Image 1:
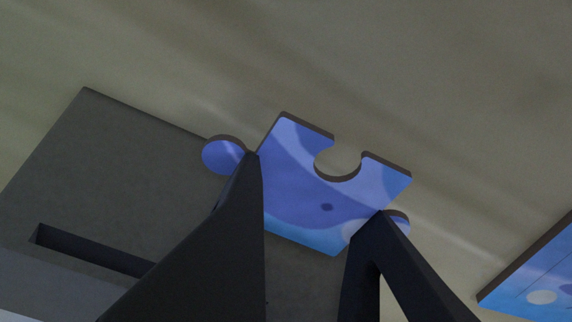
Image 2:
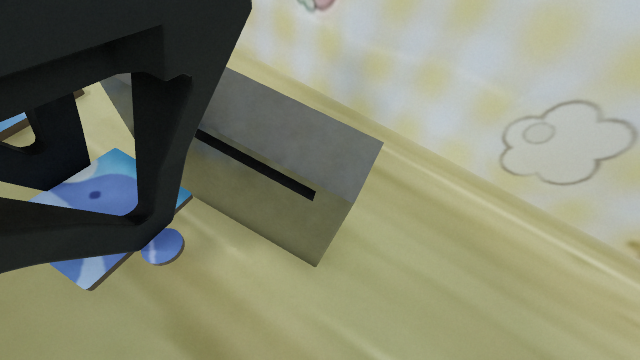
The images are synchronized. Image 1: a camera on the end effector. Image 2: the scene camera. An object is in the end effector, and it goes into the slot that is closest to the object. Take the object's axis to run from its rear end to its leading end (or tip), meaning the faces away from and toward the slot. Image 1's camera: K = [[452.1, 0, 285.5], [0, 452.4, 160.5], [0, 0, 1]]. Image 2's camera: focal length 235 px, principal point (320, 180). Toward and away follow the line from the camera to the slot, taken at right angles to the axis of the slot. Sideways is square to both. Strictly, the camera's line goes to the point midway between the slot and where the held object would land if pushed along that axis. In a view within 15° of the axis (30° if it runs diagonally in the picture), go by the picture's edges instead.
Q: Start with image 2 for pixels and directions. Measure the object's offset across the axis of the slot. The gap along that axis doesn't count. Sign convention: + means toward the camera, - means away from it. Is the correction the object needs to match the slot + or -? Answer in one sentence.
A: The correction is +.
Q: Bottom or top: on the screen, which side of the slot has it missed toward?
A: top
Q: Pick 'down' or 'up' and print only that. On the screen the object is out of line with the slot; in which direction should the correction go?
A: down
